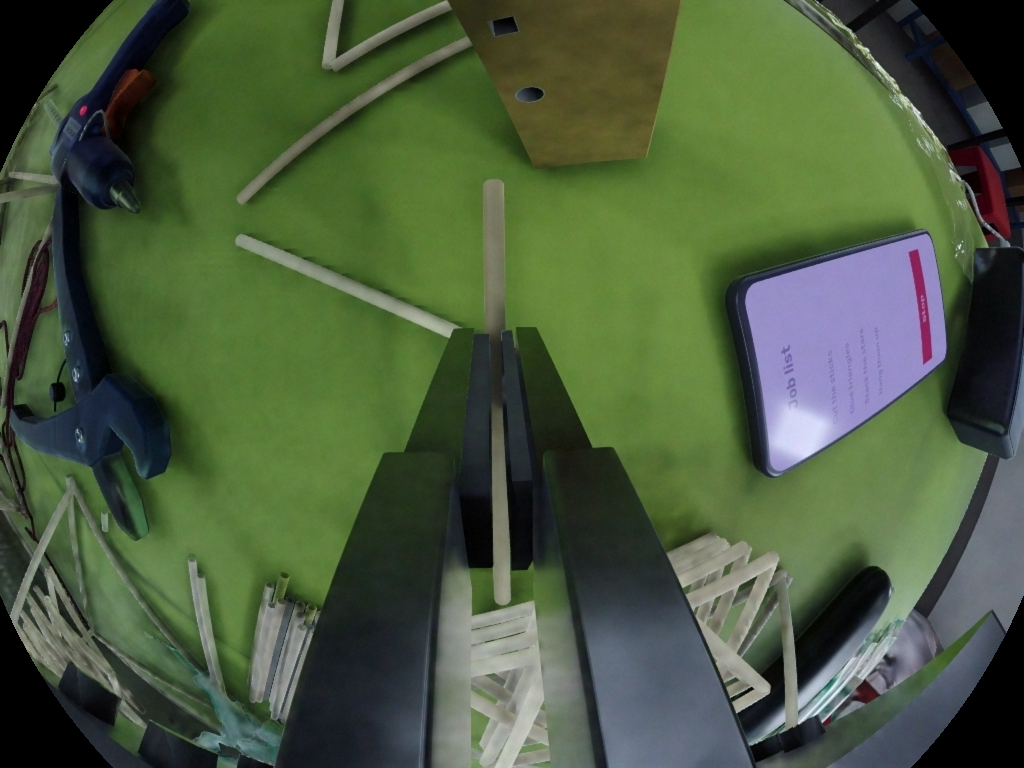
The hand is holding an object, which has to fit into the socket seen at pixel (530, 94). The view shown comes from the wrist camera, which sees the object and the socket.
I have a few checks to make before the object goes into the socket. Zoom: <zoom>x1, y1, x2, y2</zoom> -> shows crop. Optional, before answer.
<zoom>330, 30, 690, 390</zoom>
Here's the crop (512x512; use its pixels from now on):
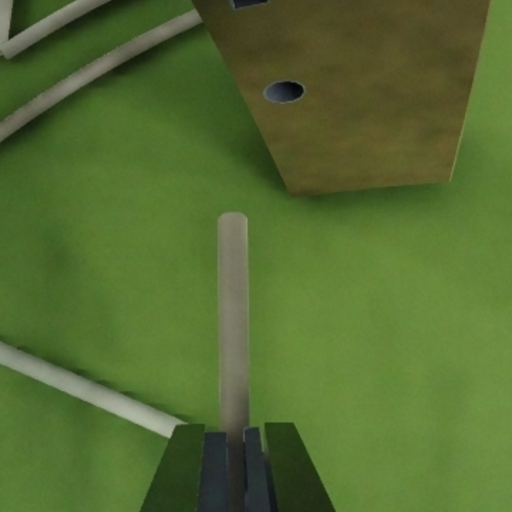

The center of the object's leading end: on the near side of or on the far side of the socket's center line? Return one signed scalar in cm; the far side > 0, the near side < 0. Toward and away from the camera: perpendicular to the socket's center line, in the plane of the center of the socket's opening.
0.40

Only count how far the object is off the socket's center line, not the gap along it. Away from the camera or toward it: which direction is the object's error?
Away from the camera.

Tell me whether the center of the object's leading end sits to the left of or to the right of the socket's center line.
left

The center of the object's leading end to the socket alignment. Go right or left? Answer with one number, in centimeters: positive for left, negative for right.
-0.95

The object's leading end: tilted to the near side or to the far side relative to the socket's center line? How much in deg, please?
near side, 3°

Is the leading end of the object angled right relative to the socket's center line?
yes

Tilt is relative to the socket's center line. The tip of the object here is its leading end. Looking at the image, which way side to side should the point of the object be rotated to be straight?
Left
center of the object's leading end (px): (232, 215)
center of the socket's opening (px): (284, 92)
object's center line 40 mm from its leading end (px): (236, 491)
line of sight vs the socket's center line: 55°
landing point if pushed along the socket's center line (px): (222, 112)
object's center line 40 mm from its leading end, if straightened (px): (260, 492)
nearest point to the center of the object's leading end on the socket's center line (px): (299, 197)
